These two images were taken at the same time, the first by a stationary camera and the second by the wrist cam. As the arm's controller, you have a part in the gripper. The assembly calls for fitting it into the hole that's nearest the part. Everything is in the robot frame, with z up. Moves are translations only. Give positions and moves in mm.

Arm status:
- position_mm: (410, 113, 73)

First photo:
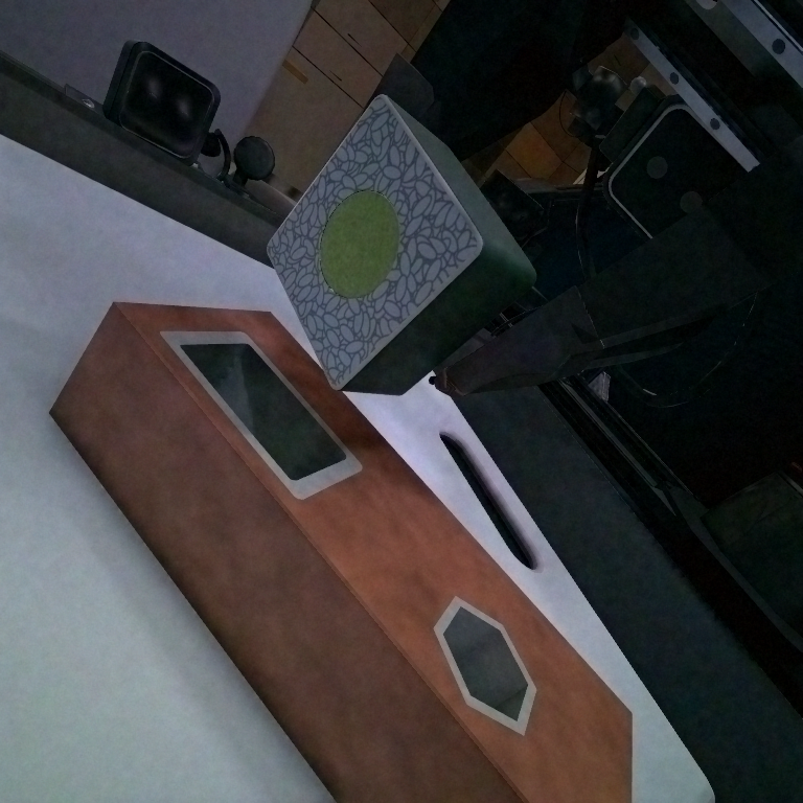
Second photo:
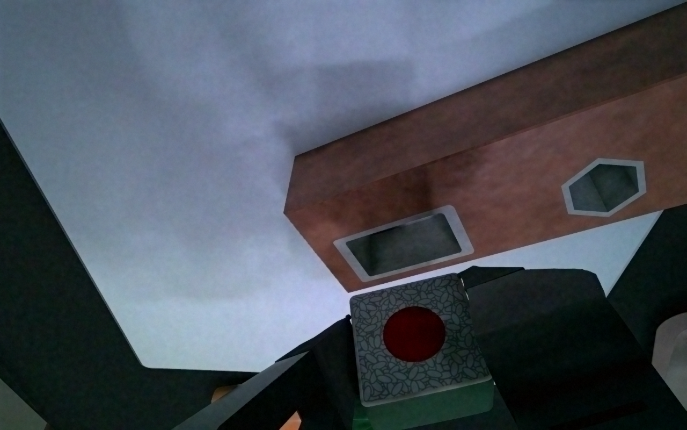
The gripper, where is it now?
(410, 113, 73)
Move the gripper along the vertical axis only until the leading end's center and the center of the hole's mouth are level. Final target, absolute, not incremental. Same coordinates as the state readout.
(410, 113, 49)
